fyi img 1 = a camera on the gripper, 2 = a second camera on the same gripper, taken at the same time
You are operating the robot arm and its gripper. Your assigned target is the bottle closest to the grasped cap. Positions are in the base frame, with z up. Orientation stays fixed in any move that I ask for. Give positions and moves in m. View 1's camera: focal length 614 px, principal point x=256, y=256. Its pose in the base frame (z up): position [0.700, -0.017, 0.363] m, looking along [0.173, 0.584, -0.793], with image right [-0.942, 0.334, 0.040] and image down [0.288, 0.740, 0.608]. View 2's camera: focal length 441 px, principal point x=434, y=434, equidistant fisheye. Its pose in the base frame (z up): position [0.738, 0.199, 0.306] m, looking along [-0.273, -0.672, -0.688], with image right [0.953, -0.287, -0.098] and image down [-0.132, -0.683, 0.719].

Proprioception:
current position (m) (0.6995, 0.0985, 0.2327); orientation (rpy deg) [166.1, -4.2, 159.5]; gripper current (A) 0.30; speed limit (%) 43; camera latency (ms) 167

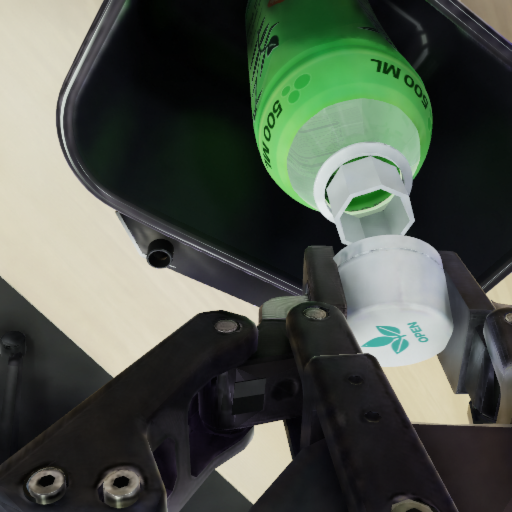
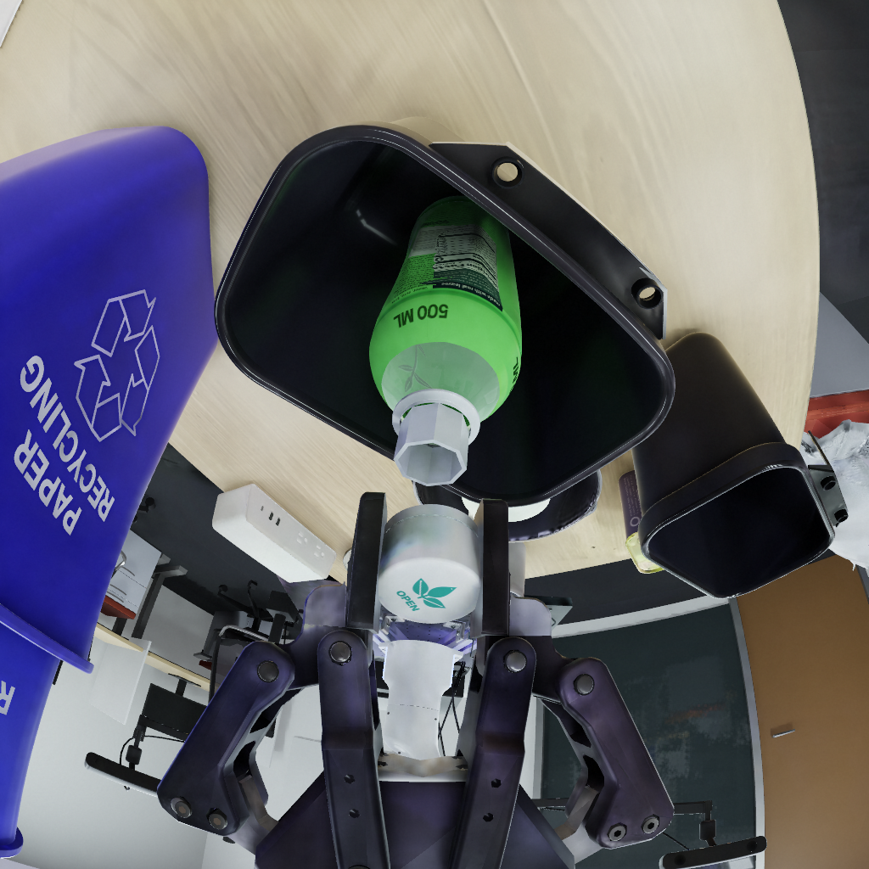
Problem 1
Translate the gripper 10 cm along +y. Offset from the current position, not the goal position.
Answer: (0.0000, 0.1000, 0.0000)
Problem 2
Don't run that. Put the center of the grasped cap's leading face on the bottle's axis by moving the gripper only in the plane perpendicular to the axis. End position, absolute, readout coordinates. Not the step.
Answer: (0.6973, 0.1021, 0.2327)
